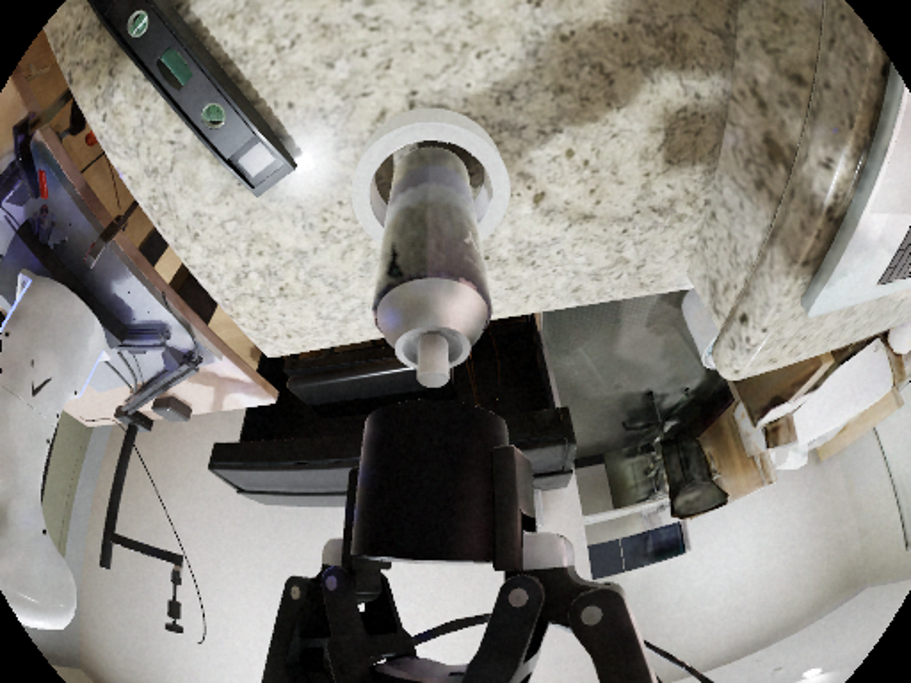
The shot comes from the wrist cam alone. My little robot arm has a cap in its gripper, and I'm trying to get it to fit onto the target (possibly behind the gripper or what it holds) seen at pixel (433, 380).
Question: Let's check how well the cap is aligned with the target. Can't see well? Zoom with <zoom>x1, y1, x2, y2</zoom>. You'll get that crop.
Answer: <zoom>330, 260, 570, 500</zoom>
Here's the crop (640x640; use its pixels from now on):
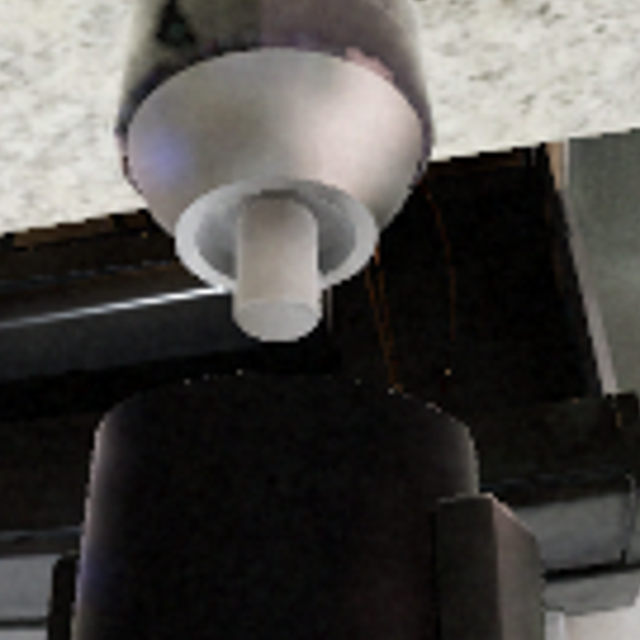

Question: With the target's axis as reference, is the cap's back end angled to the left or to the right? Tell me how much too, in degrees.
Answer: 4° left

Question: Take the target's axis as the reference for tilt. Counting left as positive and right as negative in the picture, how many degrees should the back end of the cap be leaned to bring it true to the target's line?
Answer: -4°

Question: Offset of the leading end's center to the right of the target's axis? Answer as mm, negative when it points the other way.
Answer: 0.4

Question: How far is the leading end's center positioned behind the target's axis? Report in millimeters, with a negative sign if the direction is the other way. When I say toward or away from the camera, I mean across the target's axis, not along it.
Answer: 6.5

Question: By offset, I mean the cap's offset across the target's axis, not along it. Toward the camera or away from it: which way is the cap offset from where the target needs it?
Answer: Away

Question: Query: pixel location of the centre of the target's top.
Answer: [278, 323]

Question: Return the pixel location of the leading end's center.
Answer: [285, 458]

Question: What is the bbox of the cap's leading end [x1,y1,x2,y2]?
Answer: [97, 372, 474, 518]

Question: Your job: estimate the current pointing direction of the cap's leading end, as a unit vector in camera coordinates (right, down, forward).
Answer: [0.01, -0.80, 0.60]

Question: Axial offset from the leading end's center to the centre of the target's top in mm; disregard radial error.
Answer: 17.7 mm

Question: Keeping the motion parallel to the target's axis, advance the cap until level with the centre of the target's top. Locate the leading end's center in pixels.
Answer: [281, 346]

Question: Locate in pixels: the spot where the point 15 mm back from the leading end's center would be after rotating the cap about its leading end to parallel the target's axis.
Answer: [288, 563]
